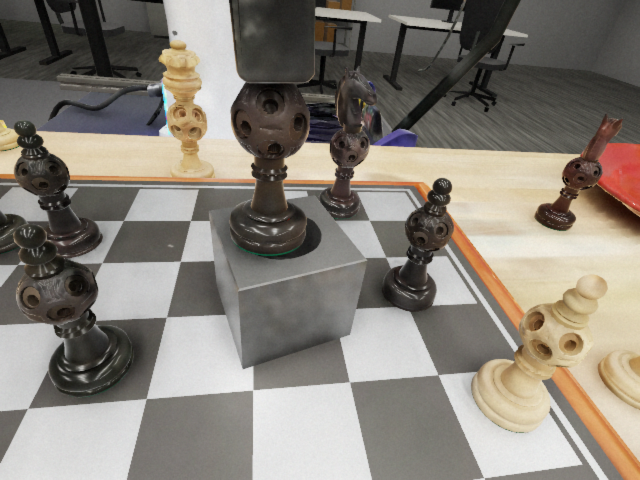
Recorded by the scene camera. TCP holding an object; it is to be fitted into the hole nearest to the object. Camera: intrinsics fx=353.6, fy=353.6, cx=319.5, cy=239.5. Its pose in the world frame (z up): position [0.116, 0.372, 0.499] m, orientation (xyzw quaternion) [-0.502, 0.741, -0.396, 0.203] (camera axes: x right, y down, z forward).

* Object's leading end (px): (267, 236)
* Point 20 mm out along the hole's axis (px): (281, 190)
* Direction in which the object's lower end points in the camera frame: [-0.11, 0.85, 0.52]
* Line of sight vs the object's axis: 58.4°

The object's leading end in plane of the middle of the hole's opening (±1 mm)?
Yes
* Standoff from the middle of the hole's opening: 0.9 mm
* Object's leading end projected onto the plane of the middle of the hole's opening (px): (267, 238)

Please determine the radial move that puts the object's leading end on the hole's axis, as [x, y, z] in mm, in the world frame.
[2.2, -6.1, 0.0]

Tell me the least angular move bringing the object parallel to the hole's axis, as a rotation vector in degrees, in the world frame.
[-3, -5, 0]

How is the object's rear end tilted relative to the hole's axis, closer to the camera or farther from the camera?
Farther

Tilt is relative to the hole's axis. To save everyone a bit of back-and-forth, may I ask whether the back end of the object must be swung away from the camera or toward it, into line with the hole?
Toward

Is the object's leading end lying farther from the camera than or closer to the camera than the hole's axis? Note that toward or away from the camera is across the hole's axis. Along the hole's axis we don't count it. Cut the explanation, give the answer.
Closer

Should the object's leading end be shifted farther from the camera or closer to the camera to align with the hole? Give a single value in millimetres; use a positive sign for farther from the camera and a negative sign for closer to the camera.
4.1

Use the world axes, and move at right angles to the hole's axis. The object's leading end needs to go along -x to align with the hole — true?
No
